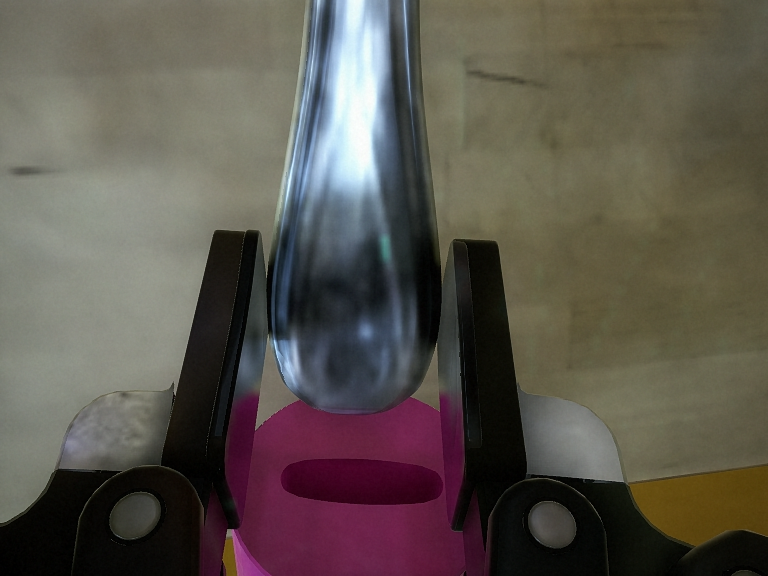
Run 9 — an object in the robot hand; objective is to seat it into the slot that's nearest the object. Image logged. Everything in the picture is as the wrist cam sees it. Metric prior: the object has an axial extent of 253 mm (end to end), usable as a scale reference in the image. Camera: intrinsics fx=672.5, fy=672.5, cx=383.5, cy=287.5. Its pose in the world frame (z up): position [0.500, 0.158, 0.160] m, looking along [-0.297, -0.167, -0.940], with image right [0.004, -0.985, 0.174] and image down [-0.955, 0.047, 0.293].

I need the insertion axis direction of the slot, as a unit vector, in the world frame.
[-0.94, 0.00, -0.35]
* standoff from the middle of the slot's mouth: 22.3 mm

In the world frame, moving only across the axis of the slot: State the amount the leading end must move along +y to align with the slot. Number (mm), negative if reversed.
-3.4

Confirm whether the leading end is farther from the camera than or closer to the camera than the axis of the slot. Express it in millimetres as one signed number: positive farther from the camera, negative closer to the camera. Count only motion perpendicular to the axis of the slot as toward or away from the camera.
-2.1

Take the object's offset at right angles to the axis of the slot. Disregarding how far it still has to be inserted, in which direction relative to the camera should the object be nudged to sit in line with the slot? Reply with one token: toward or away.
away
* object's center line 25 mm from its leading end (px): (354, 288)

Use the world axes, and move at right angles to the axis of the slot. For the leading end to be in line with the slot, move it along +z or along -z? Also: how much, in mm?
1.5 mm -z
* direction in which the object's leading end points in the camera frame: [-0.05, 0.88, 0.48]
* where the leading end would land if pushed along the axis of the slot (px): (346, 489)

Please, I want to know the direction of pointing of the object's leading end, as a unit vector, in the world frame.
[-0.98, 0.01, -0.20]
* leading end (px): (350, 412)
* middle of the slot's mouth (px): (362, 481)

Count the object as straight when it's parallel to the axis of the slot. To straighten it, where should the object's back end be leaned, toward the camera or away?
It should be leaned toward the camera.

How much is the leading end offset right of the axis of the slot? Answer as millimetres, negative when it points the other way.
-3.1

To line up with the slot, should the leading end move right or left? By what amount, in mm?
3.1 mm right

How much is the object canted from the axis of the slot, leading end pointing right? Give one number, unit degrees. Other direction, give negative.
1

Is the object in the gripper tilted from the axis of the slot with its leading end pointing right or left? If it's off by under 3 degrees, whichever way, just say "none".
none

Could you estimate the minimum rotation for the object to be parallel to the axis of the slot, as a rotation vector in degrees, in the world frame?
[0, -9, 1]
